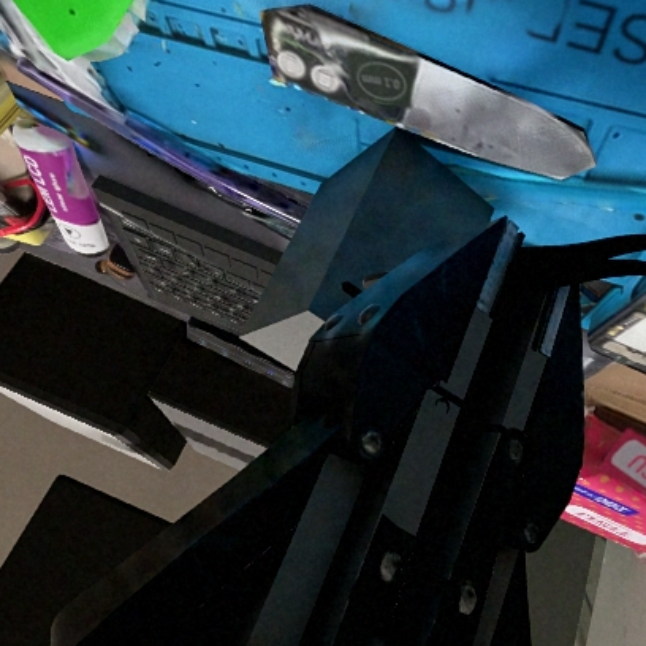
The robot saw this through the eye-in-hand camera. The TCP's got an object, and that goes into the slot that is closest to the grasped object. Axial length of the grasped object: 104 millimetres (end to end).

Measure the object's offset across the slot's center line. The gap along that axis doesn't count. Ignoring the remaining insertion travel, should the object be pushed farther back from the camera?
Yes.
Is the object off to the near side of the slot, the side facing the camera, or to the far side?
near
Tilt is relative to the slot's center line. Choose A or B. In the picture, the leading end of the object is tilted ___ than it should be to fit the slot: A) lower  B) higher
B
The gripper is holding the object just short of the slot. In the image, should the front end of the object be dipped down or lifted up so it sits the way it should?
down
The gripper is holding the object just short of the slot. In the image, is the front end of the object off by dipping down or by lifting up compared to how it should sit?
up
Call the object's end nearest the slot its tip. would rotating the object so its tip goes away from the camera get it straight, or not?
no
